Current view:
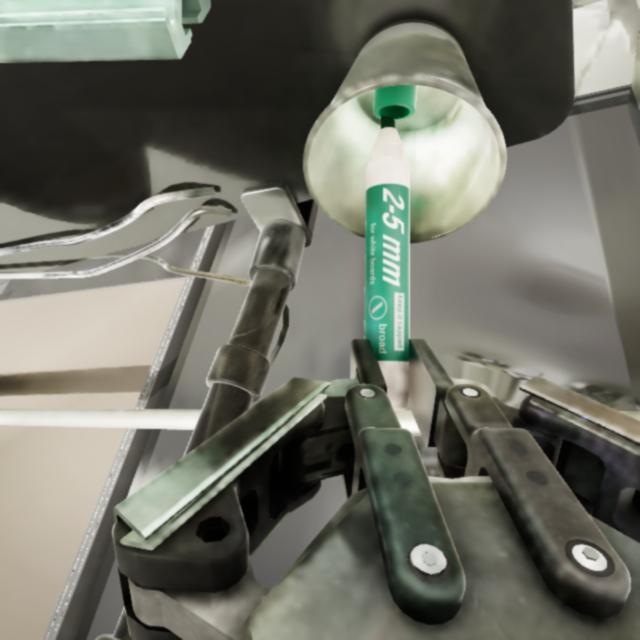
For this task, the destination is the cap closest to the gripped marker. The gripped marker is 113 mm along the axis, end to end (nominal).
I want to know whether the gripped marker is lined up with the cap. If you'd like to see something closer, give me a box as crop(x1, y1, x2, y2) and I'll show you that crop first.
crop(340, 80, 450, 190)
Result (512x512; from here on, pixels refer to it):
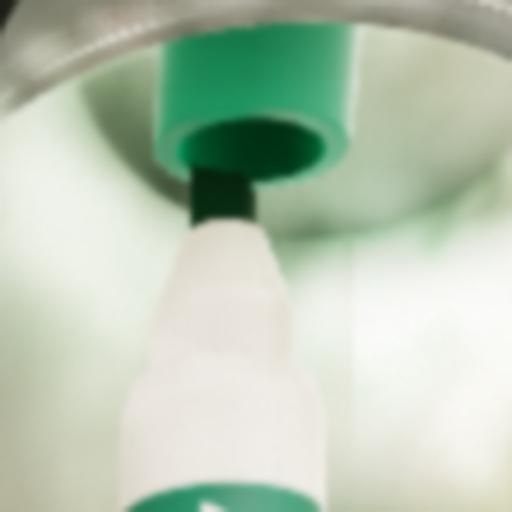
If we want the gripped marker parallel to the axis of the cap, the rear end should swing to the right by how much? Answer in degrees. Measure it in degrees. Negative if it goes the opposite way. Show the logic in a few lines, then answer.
Leading end at x=216, y=167
20 mm back along its center line: x=214, y=396
If it were straight, that would be at x=204, y=406
The difference has a component of 9.7 px to the right
At about 12.05 px/mm, that's 9.7 / 12.05 = 0.8 mm
Its rear end leans asin(0.8 / 20) = 2° that way, so its leading end points to the left
So: -2
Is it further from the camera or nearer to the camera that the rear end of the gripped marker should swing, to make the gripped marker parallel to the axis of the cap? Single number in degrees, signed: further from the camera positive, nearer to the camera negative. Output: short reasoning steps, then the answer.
Leading end at x=216, y=167
20 mm back along its center line: x=214, y=396
If it were straight, that would be at x=204, y=406
The difference has a component of 8.3 px nearer to the camera
At about 3.82 px/mm, that's 8.3 / 3.82 = 2.2 mm
Its rear end leans asin(2.2 / 20) = 6° that way, so its leading end points further from the camera
So: 6
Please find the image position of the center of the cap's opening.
x=251, y=150
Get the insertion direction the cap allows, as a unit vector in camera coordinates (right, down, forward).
[0.05, -1.00, -0.02]
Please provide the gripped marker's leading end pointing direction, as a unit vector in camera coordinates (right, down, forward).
[0.02, -1.00, 0.09]
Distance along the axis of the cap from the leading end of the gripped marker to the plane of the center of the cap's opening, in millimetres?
1.5 mm
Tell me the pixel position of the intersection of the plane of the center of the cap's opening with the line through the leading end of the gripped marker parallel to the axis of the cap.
x=216, y=149
